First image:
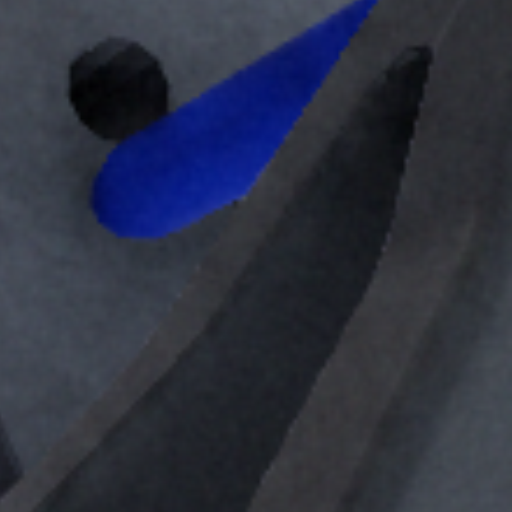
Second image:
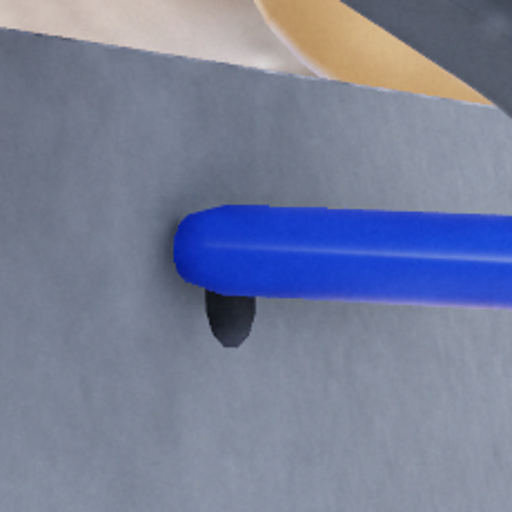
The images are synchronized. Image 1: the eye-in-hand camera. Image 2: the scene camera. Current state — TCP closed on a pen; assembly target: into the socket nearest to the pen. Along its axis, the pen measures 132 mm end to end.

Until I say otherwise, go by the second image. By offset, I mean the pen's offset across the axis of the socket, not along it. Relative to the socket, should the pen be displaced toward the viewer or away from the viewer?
Away from the viewer
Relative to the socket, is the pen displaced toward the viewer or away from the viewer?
Toward the viewer
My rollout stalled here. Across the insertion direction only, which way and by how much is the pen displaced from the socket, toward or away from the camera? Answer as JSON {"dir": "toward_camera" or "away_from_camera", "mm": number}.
{"dir": "toward_camera", "mm": 8.0}
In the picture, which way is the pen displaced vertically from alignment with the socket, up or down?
Up
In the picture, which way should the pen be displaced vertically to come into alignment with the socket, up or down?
Down
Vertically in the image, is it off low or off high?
High
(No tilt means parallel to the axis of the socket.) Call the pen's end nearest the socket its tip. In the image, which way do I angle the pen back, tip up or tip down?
Tip down
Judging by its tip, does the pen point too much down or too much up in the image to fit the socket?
up
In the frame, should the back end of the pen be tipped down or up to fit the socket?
up
